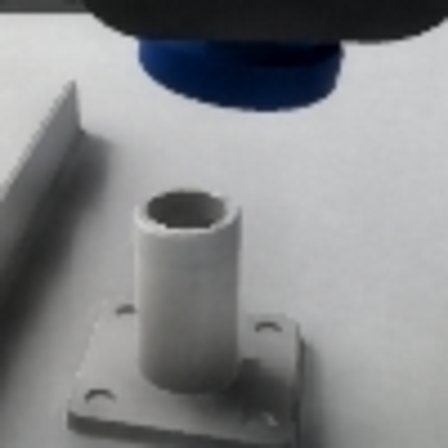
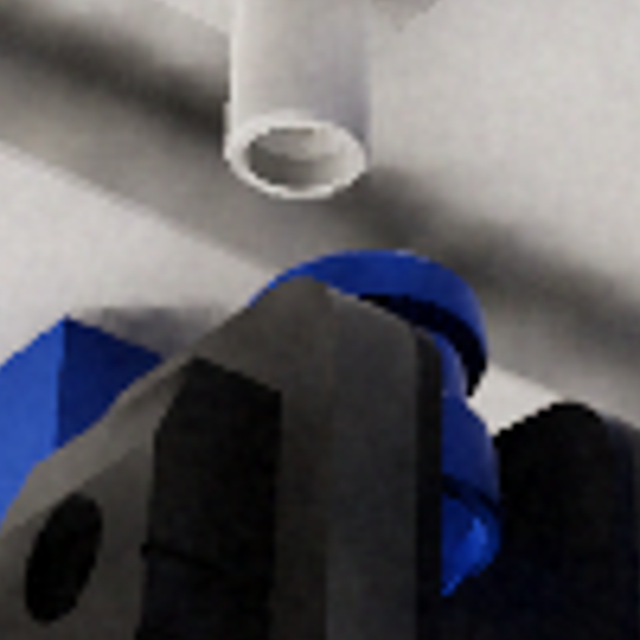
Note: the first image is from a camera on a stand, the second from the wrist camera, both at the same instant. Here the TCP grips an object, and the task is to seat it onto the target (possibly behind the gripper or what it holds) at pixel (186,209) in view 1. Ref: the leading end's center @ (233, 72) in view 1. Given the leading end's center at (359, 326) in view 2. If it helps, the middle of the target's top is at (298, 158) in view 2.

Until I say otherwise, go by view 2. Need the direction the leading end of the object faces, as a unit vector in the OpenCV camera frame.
[-0.08, -0.82, 0.57]

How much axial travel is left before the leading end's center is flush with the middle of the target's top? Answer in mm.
12.5 mm

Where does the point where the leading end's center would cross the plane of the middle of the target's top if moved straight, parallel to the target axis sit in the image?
(362, 142)

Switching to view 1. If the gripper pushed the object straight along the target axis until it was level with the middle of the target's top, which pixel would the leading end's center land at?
(231, 224)

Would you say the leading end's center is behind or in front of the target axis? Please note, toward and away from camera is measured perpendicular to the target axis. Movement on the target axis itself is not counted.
in front

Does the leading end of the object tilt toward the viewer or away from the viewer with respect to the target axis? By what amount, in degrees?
away, 1 deg

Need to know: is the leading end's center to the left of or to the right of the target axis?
right

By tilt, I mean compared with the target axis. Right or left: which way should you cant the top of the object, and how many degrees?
Left, 9 degrees

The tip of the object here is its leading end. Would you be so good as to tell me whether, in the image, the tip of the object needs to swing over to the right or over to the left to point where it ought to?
It needs to swing 9° over to the right.
